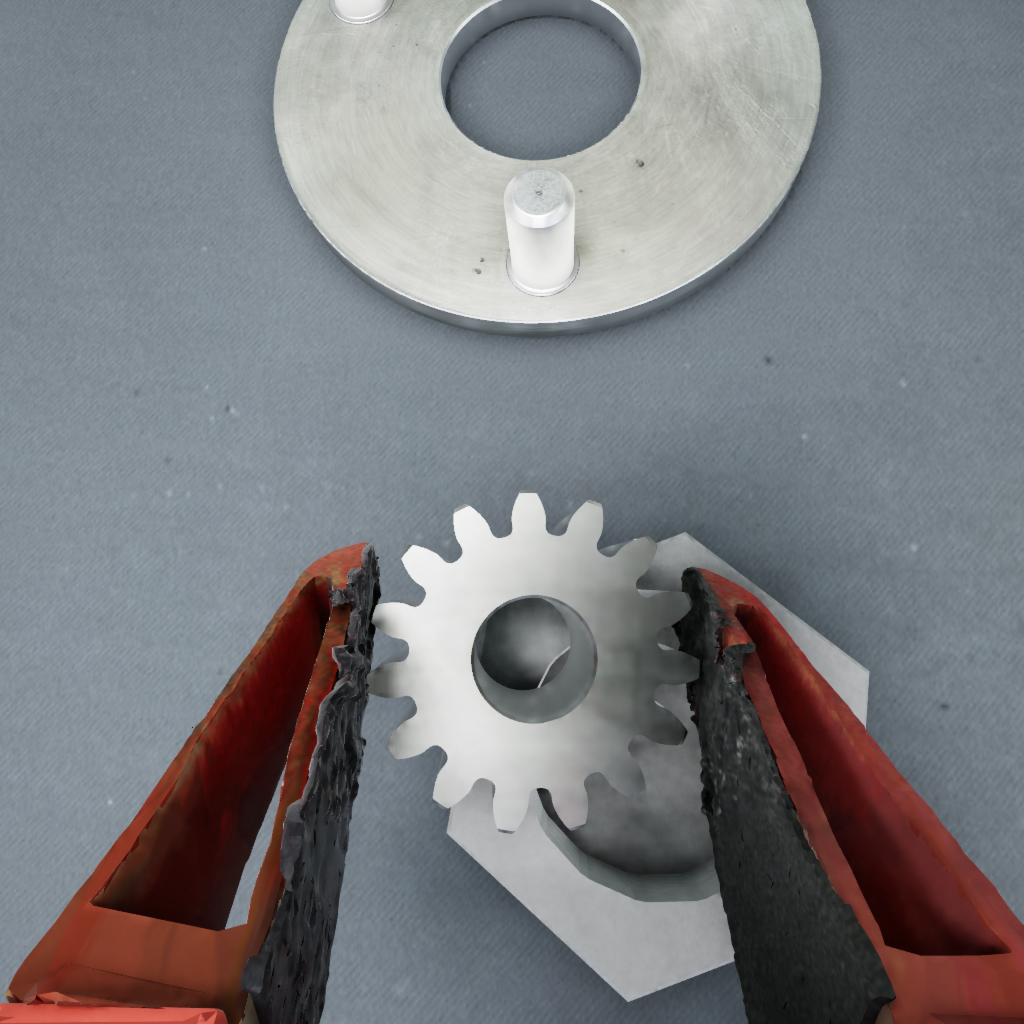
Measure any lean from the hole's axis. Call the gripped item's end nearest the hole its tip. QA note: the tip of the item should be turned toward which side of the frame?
Right

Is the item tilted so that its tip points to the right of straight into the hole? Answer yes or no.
no

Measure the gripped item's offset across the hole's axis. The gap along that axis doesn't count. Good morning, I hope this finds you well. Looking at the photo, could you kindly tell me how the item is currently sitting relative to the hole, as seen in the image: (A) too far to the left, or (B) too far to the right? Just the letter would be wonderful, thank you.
A

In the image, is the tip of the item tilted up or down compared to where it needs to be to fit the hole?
up

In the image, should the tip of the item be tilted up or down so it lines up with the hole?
down

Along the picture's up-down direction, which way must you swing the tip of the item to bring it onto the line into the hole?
Downward

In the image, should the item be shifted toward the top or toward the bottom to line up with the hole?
Toward the bottom

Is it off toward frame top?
Yes

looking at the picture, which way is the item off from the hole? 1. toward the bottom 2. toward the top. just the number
2
